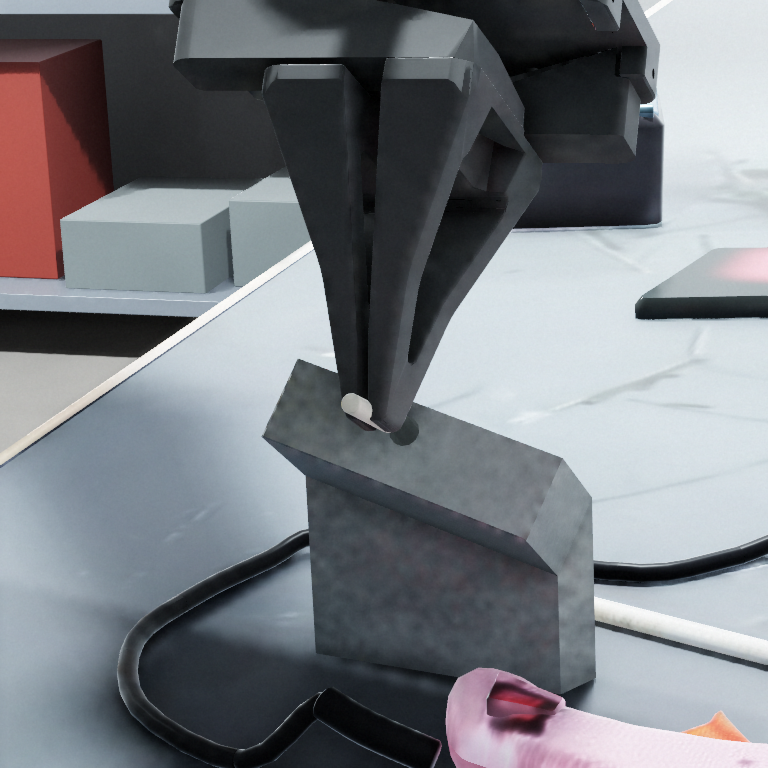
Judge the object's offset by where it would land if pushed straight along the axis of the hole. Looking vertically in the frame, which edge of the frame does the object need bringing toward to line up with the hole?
The top edge
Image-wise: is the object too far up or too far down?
Too far down
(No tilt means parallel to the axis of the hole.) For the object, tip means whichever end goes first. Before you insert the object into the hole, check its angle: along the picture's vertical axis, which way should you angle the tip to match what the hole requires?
Down
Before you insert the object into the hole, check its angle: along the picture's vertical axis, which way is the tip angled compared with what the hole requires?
Up
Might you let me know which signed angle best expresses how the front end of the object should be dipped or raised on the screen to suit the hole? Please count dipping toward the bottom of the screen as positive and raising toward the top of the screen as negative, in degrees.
+7°
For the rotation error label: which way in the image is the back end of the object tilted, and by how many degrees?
Left, 2°
